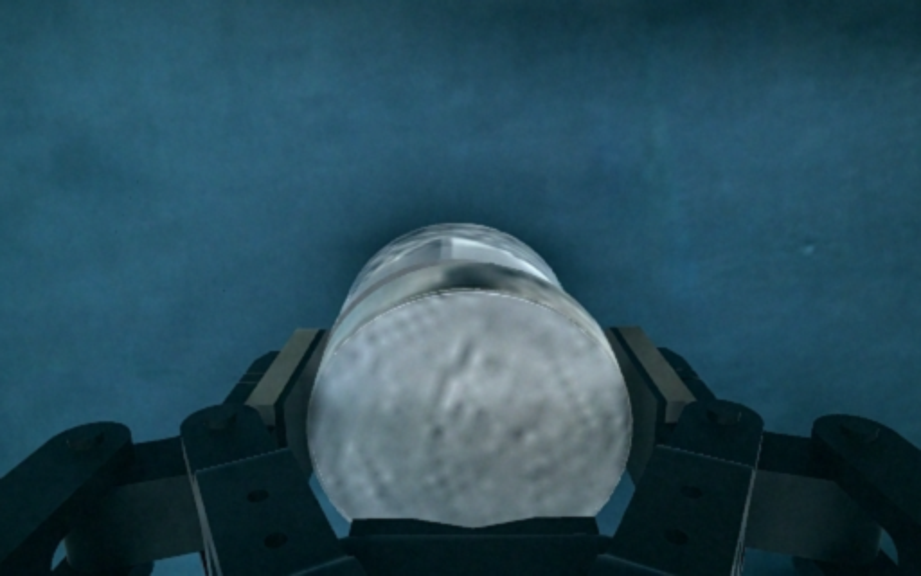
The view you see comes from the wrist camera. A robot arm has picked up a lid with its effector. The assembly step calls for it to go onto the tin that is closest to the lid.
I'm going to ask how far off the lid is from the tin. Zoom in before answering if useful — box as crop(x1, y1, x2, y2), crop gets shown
crop(210, 106, 680, 576)
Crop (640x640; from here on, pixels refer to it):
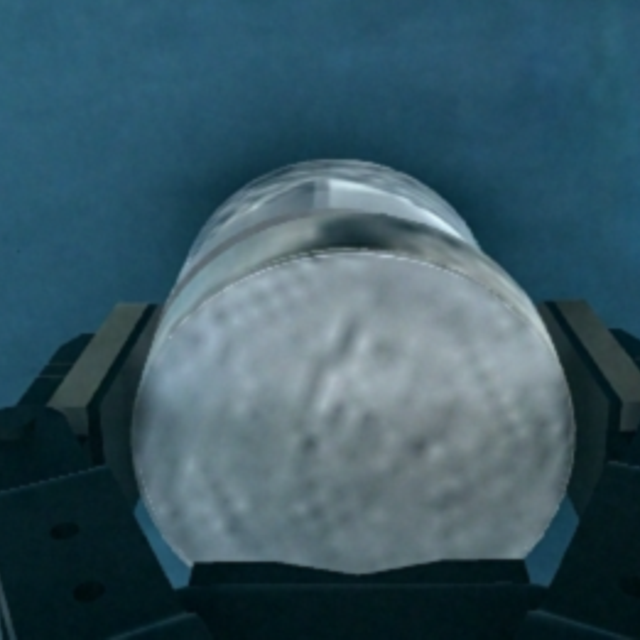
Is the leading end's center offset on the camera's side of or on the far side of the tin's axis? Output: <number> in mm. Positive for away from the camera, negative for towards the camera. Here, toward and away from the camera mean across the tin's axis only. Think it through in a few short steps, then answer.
Leading end at (351, 409), tin at (336, 391)
Gap along the axis ≈ 5.8 mm
Pushed straight on, it lands at (351, 392)
Its miss has a component of 1.3 px away from the camera
Scale that way ≈ 5.93 px/mm
Offset = 1.3 / 5.93 = 0.2 mm
=> 0.2
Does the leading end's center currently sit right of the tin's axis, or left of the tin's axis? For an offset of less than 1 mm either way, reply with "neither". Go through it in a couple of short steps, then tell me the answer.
Leading end at (351, 409), tin at (336, 391)
Gap along the axis ≈ 5.8 mm
Pushed straight on, it lands at (351, 392)
Its miss has a component of 15.1 px right
Scale that way ≈ 6.51 px/mm
Offset = 15.1 / 6.51 = 2.3 mm
=> Right
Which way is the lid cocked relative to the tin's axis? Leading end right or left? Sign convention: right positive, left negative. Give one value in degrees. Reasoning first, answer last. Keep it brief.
Leading end at (351, 409)
10 mm back along its center line: (353, 446)
If it were straight, that would be at (353, 442)
The difference has a component of 0.3 px left
At about 7.25 px/mm, that's 0.3 / 7.25 = 0.0 mm
Its tail end leans asin(0.0 / 10) = 0° that way
=> 0
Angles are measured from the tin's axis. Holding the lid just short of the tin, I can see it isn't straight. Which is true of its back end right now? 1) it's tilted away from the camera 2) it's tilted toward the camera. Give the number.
1
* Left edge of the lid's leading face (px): (144, 414)
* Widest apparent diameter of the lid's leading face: 416 px
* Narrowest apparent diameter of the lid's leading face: 365 px
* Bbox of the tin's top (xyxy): [149, 209, 525, 553]
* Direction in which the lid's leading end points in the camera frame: [0.00, -0.35, 0.94]
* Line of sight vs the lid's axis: 30°
